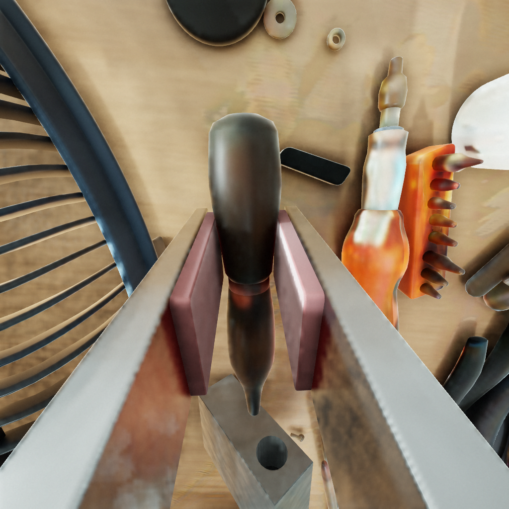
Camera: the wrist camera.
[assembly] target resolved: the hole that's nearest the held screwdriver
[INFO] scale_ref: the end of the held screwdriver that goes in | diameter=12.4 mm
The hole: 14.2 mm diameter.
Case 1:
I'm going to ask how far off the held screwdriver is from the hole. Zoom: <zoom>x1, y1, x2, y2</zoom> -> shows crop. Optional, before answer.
<zoom>130, 289, 350, 509</zoom>
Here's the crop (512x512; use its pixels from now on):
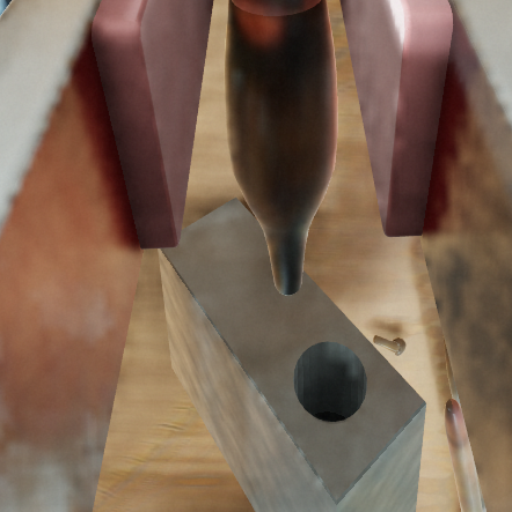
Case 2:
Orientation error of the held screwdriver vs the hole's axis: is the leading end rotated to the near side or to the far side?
Far side
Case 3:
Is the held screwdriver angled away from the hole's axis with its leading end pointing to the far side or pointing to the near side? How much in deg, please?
Far side, 2 deg
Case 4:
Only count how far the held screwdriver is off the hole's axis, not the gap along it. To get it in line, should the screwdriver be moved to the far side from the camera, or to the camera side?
To the far side from the camera, 3.3 mm.
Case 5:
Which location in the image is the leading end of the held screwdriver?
(288, 286)
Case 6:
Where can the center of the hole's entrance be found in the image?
(330, 379)
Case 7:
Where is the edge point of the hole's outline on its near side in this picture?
(331, 422)
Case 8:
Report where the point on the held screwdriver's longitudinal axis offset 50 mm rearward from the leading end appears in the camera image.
(279, 38)
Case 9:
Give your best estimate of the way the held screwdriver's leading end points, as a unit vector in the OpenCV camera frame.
[0.02, 0.93, 0.36]
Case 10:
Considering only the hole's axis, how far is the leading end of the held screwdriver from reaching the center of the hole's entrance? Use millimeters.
28.7 mm
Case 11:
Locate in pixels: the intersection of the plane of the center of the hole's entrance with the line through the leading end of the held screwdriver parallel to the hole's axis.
(290, 397)
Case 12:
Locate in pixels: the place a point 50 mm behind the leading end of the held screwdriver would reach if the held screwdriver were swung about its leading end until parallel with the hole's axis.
(283, 31)
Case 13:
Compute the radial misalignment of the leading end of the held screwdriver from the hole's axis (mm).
8.3 mm
